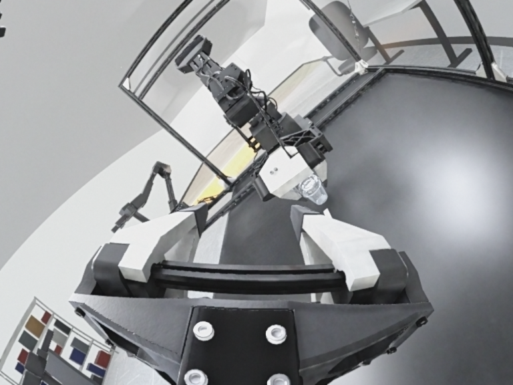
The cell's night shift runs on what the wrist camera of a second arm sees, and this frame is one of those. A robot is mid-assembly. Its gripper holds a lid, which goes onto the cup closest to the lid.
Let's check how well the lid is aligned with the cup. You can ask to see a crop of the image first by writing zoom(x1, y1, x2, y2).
zoom(260, 150, 360, 250)
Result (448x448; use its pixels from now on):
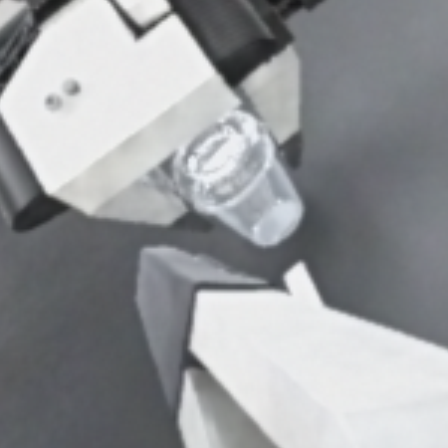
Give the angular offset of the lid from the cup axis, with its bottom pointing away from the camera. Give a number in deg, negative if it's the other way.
6
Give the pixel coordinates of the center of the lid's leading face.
[222, 160]
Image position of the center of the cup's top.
[231, 171]
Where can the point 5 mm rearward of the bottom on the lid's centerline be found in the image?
[216, 152]
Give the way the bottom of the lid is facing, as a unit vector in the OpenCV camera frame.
[0.65, 0.61, 0.45]
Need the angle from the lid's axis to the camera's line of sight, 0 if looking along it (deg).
55
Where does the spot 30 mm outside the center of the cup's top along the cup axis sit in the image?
[188, 125]
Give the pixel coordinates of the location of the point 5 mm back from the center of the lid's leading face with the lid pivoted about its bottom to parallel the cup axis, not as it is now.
[215, 152]
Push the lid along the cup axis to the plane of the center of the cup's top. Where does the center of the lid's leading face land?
[228, 166]
